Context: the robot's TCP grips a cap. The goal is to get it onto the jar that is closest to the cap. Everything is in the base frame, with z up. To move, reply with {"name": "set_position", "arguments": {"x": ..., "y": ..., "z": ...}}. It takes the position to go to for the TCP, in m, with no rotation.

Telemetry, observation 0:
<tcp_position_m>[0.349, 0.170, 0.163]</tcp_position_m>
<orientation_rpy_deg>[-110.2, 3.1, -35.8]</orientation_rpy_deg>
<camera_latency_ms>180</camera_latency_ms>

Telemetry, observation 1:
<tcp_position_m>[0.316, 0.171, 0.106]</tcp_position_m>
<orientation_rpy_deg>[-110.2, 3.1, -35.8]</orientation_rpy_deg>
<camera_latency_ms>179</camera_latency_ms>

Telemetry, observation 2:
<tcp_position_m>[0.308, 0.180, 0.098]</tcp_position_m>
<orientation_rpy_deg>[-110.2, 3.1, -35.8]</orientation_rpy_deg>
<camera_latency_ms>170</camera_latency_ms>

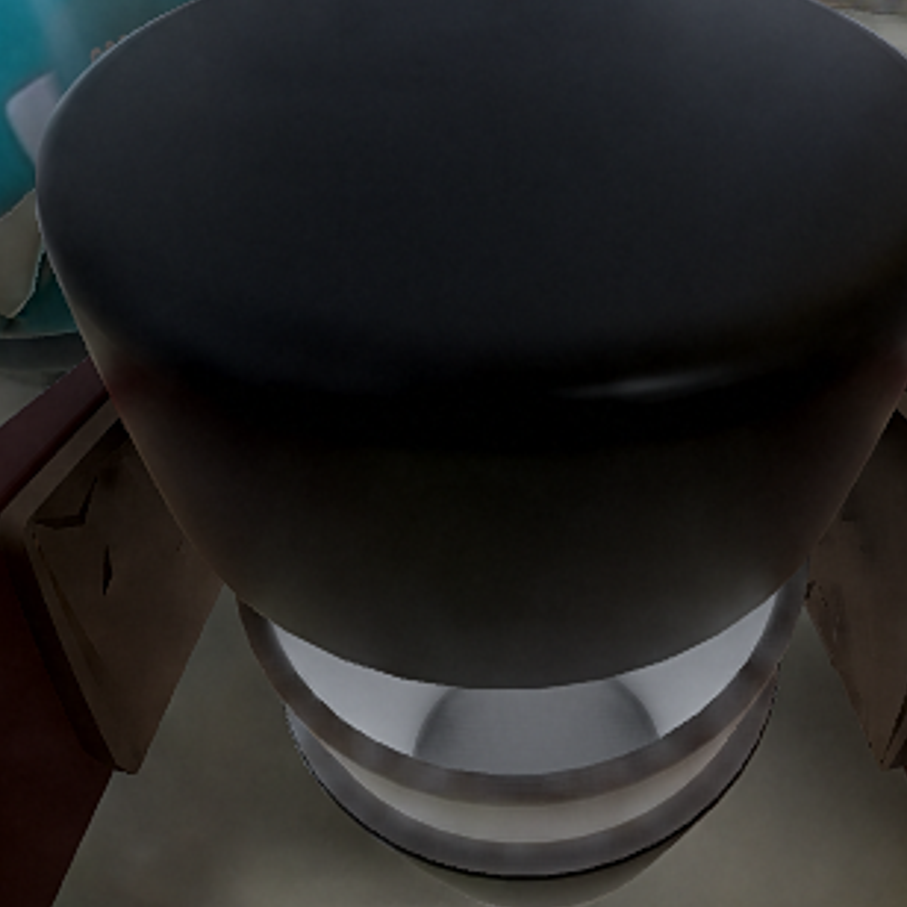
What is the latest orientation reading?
[-110.2, 3.1, -35.8]
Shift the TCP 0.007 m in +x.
{"name": "set_position", "arguments": {"x": 0.315, "y": 0.180, "z": 0.098}}
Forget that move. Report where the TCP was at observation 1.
[0.316, 0.171, 0.106]
